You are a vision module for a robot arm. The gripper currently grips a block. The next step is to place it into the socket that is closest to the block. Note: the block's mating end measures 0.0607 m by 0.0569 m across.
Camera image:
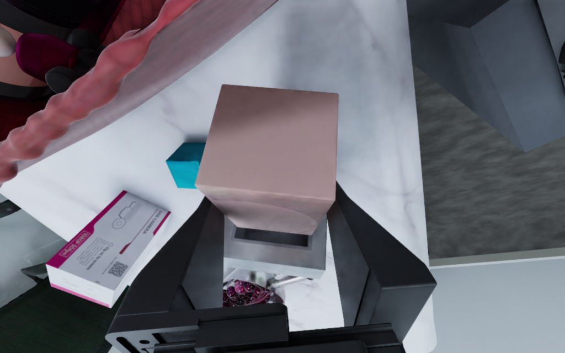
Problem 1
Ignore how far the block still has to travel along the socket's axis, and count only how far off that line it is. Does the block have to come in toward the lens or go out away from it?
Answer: in
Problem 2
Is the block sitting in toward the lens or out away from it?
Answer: out
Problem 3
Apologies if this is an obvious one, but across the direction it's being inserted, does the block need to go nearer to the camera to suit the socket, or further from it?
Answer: nearer
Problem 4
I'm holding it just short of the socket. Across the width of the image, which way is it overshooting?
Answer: To the right.
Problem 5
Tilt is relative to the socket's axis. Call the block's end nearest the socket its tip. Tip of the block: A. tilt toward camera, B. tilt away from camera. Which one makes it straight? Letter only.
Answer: A
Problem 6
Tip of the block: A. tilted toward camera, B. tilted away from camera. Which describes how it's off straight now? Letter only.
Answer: B
